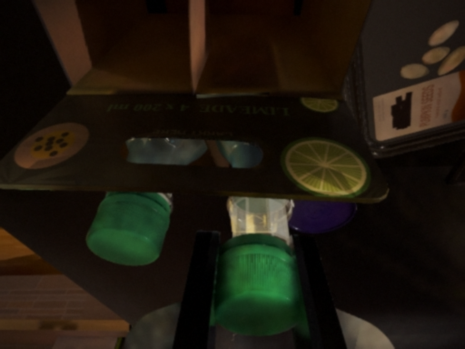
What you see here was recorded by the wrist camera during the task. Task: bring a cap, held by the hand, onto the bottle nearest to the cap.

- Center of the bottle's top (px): (261, 247)
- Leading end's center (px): (254, 258)
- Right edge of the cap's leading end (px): (293, 257)
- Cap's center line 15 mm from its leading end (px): (256, 303)
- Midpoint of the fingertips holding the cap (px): (254, 250)
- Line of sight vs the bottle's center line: 60 deg
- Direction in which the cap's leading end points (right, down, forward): [0.04, -0.60, 0.80]
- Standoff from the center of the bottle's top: 5.0 mm
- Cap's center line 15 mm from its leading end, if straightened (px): (256, 306)
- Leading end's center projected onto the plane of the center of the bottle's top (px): (254, 244)
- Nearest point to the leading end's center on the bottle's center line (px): (262, 260)
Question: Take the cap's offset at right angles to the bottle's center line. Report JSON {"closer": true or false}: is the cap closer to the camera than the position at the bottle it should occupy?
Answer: {"closer": true}
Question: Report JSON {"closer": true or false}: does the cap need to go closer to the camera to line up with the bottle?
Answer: {"closer": false}
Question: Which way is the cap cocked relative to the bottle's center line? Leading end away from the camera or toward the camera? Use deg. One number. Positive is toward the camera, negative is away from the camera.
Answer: -8
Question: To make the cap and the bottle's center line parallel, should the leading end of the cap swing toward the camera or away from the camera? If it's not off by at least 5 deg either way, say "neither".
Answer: Toward
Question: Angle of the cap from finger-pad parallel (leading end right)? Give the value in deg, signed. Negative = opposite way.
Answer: 0
